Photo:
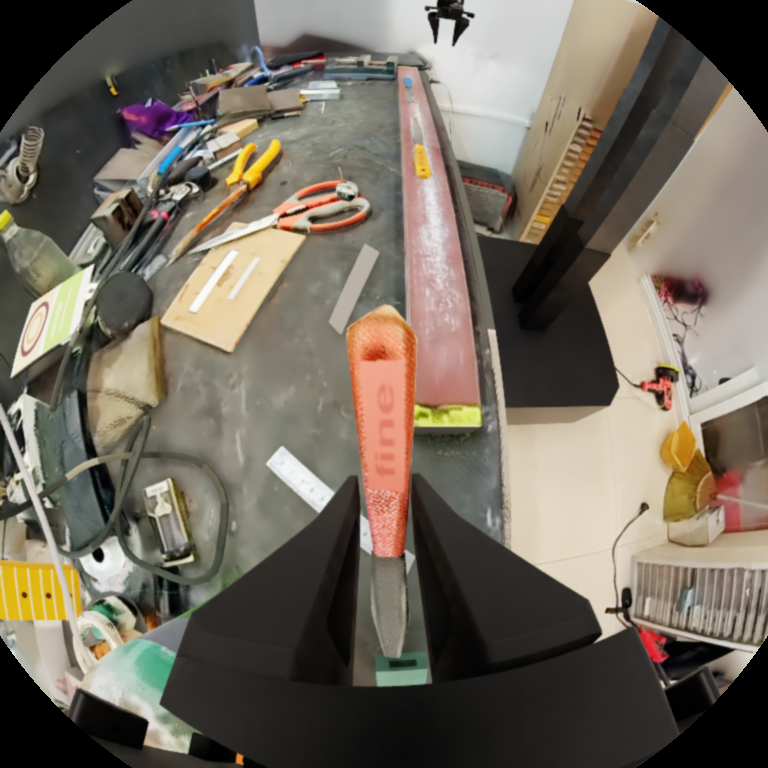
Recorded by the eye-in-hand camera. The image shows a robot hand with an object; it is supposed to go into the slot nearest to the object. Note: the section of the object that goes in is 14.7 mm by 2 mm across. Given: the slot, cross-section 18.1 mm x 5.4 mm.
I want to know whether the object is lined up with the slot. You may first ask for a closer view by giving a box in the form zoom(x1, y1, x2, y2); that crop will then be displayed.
zoom(340, 600, 440, 700)
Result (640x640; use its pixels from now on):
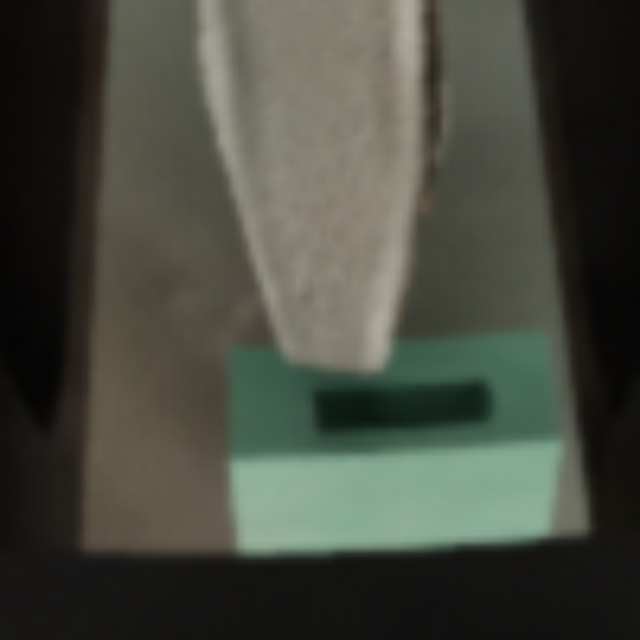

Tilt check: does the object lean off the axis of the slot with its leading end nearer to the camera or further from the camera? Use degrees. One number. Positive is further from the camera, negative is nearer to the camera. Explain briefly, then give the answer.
If it were straight, the object would be seen about 30° from end-on
It's seen about 26° from end-on
Its tail end leans 30 - 26 = 4° nearer to the camera, so its leading end points further from the camera
=> 4

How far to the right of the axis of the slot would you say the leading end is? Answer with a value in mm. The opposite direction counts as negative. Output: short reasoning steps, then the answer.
Leading end at (333, 363), slot at (401, 407)
Gap along the axis ≈ 16.1 mm
Pushed straight in, it lands at (335, 436)
Its miss has a component of 65.7 px to the left
Scale that way ≈ 10.37 px/mm
Offset = 65.7 / 10.37 = 6.3 mm
=> -6.3

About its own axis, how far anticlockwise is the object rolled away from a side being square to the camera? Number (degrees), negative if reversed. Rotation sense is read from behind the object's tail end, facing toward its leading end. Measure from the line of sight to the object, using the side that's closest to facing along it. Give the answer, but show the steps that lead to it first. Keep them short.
Across its leading end, its midline runs from (283, 357) to (384, 370)
Square to the camera, that would run from (282, 365) to (384, 362)
So it's rolled about 11° clockwise
=> -11

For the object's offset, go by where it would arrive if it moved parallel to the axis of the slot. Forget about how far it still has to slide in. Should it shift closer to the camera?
No

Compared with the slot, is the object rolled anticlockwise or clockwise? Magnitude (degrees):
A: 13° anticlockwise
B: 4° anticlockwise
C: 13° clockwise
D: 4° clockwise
C

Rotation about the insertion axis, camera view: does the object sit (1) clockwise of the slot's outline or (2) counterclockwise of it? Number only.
1
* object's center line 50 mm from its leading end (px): (326, 93)
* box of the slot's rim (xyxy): [307, 380, 494, 432]
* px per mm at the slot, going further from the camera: 7.9
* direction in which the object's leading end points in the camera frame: [0.03, 0.97, 0.25]
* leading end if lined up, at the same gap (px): (403, 333)
